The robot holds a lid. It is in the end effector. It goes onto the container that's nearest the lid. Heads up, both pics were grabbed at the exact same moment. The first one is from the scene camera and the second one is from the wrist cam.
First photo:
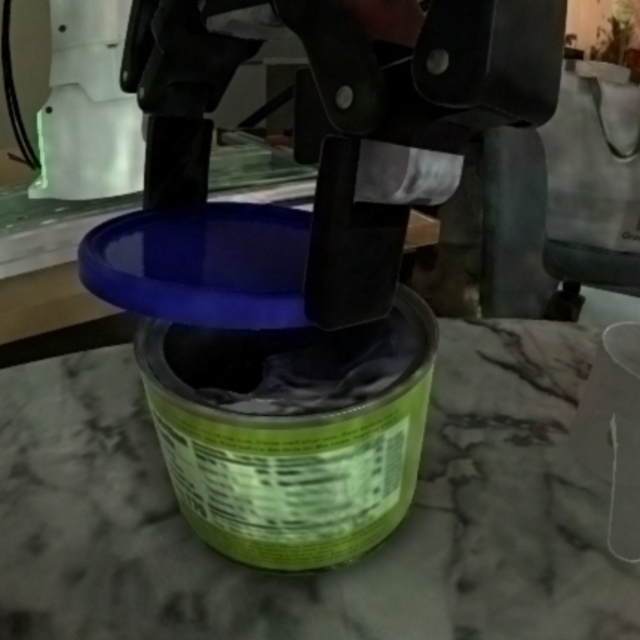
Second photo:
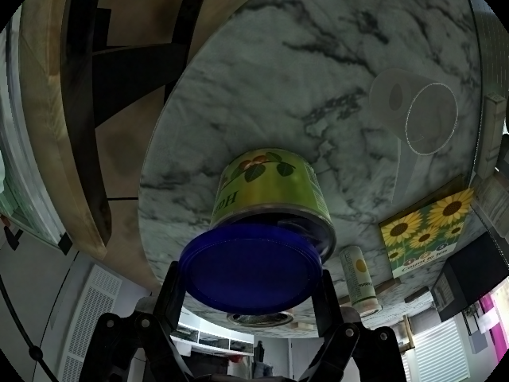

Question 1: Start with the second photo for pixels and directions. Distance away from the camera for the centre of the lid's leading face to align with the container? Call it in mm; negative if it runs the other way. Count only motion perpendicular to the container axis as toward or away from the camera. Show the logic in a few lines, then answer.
The second photo: leading end at (249, 276), container at (271, 254)
The first photo: leading end at (238, 261), container at (285, 317)
Let g be the gap along the axis, d the offset away from the second photo's camera, and s the offset to the right in the second photo
s ≈ -13.9 mm
In the second photo it looks 13.4 mm out along the axis: 0.84 g + 0.54 d + 0.03 s = 13.4
In the first photo it looks 15.8 mm out along the axis: 0.87 g - 0.33 d - 0.37 s = 15.8
Solving: g = 13.8 mm, d = 4.1 mm
So: -4.1

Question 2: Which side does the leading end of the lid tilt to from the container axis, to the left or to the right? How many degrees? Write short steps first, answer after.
Leading end at (249, 276)
10 mm back along its center line: (249, 290)
If it were straight, that would be at (249, 291)
The difference has a component of 0.2 px to the right
At about 1.73 px/mm, that's 0.2 / 1.73 = 0.1 mm
Its back end leans asin(0.1 / 10) = 1° that way, so its leading end points to the left
So: 1 degree left

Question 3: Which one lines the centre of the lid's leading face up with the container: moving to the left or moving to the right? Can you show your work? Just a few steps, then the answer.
Leading end at (249, 276), container at (271, 254)
Gap along the axis ≈ 13.8 mm
Pushed straight on, it lands at (250, 257)
Its miss has a component of 21.8 px to the left
Scale that way ≈ 1.57 px/mm
Offset = 21.8 / 1.57 = 13.9 mm
So: Right

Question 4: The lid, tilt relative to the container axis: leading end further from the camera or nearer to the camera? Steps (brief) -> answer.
Leading end at (249, 276)
10 mm back along its center line: (249, 290)
If it were straight, that would be at (249, 291)
The difference has a component of 0.9 px nearer to the camera
At about 0.65 px/mm, that's 0.9 / 0.65 = 1.4 mm
Its back end leans asin(1.4 / 10) = 8° that way, so its leading end points further from the camera
So: Further

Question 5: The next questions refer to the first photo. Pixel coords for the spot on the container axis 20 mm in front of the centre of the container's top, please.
(283, 249)

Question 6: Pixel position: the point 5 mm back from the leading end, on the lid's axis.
(239, 244)

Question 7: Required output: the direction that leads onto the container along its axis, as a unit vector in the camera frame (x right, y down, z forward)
[-0.05, 0.87, 0.48]

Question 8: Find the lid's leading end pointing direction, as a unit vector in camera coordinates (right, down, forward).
[-0.14, 0.91, 0.39]

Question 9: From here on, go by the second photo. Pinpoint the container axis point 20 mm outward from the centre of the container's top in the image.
(273, 282)

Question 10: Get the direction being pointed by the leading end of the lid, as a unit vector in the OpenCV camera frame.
[0.01, -0.52, 0.85]

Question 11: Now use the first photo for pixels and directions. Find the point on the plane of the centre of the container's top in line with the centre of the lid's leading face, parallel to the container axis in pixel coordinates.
(242, 306)

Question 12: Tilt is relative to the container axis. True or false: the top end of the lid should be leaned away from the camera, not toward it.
False

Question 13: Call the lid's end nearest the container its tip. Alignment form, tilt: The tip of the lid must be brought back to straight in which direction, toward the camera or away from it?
The tip must be brought back 5° away from the camera.
